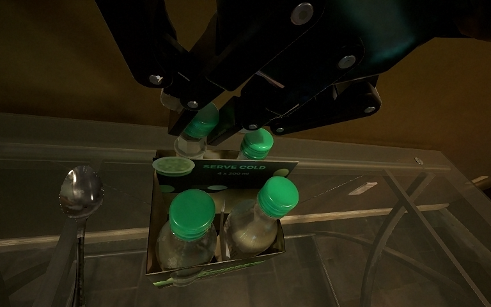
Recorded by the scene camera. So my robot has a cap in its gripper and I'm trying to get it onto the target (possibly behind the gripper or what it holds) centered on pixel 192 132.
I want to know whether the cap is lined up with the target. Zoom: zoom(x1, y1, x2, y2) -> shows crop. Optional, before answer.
zoom(160, 80, 260, 180)
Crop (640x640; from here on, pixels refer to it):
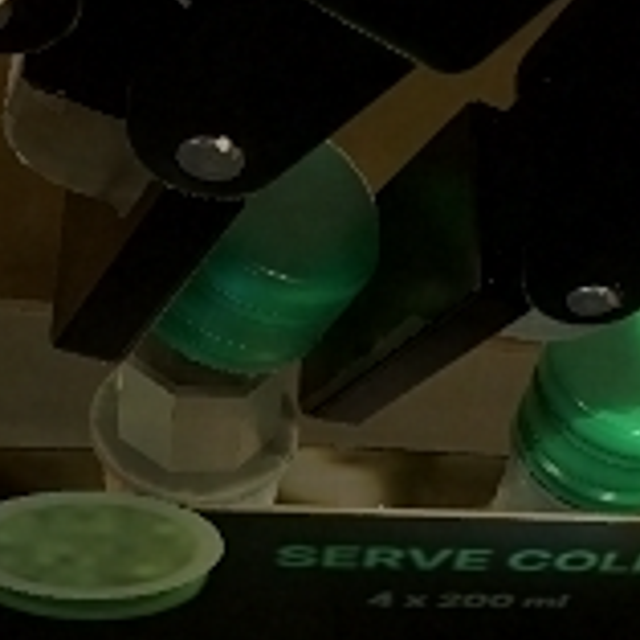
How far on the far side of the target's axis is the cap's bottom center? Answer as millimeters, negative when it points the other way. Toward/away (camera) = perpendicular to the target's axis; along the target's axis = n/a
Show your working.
Bottom at (221, 281), target at (205, 335)
Gap along the axis ≈ 6.9 mm
Pushed straight on, it lands at (217, 324)
Its miss has a component of 13.4 px to the far side
Scale that way ≈ 5.96 px/mm
Offset = 13.4 / 5.96 = 2.2 mm
Answer: 2.2
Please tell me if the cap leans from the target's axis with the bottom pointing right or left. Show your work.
Bottom at (221, 281)
10 mm back along its center line: (258, 231)
If it were straight, that would be at (228, 214)
The difference has a component of 31.7 px right
At about 9.41 px/mm, that's 31.7 / 9.41 = 3.4 mm
Its tail end leans asin(3.4 / 10) = 20° that way, so its bottom points left
Answer: Left
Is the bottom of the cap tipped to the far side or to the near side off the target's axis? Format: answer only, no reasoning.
Far side
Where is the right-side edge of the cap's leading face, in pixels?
(320, 316)
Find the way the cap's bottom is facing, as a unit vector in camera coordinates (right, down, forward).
[-0.59, 0.44, 0.68]
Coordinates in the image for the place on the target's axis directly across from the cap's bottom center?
(208, 293)
